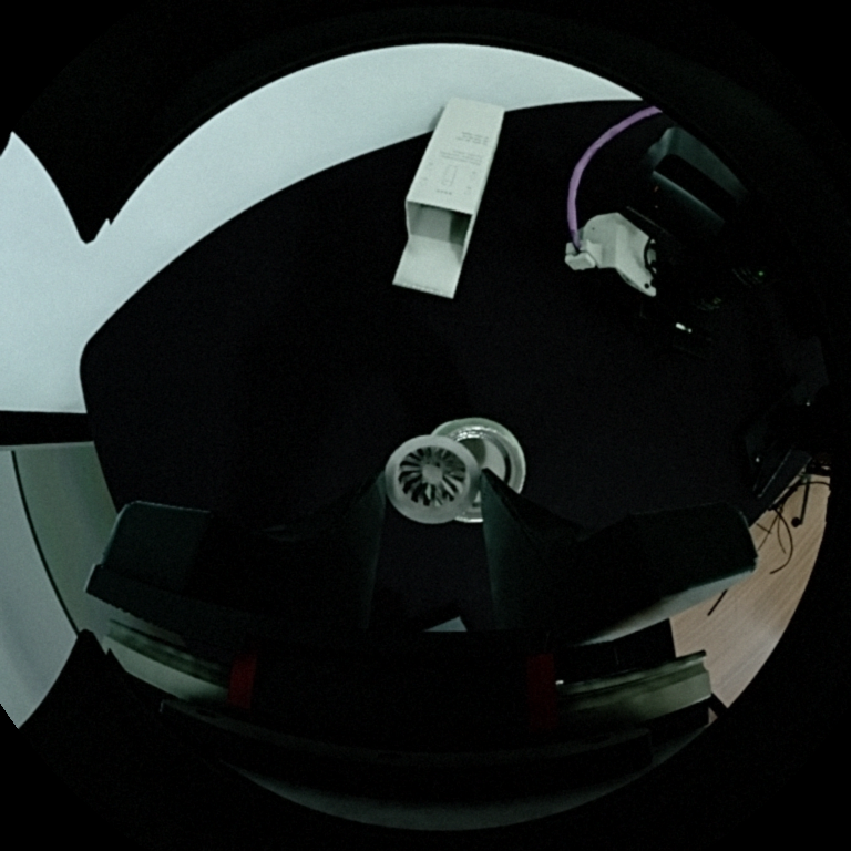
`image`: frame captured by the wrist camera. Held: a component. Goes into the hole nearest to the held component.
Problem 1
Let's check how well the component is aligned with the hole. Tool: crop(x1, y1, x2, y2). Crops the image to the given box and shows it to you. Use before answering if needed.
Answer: crop(270, 340, 570, 640)
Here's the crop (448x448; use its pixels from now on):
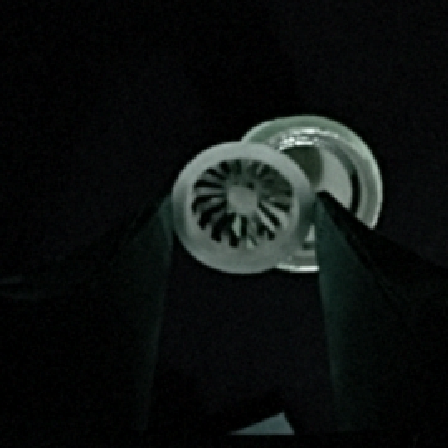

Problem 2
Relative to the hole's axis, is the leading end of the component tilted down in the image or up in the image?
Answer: Up

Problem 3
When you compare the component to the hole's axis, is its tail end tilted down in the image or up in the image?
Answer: Down

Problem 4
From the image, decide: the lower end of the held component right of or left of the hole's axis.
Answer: Left

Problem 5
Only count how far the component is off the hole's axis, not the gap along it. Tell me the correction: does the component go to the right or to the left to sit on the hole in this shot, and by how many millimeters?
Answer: To the right, 23 millimeters

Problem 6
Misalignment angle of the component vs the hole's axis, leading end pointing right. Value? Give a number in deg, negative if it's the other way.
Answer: 2

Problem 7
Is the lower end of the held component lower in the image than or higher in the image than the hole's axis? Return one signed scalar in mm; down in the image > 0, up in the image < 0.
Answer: -6

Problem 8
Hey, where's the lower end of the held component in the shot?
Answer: [243, 190]

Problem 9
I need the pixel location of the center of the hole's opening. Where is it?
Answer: [310, 201]

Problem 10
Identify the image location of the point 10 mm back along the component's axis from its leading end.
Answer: [242, 202]

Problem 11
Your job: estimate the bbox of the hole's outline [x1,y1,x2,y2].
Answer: [241, 132, 376, 266]

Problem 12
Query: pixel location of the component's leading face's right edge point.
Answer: [291, 190]

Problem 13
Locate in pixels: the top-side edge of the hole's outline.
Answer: [310, 132]

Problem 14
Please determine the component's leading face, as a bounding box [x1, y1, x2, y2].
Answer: [196, 144, 291, 232]

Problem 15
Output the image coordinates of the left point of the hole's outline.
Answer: [241, 201]

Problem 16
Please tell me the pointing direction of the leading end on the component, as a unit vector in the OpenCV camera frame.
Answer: [0.05, -0.27, 0.96]

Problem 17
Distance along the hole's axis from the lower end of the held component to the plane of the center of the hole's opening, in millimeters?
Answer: Can't tell exactly when looking along the axis: roughly 10 to 30 mm. A look from the side would settle it.

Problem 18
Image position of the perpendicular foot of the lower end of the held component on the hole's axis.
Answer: [315, 206]

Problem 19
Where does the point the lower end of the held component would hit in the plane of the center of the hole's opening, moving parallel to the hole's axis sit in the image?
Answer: [243, 185]

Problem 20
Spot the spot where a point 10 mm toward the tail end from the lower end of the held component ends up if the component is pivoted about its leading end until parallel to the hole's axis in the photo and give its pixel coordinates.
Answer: [243, 194]
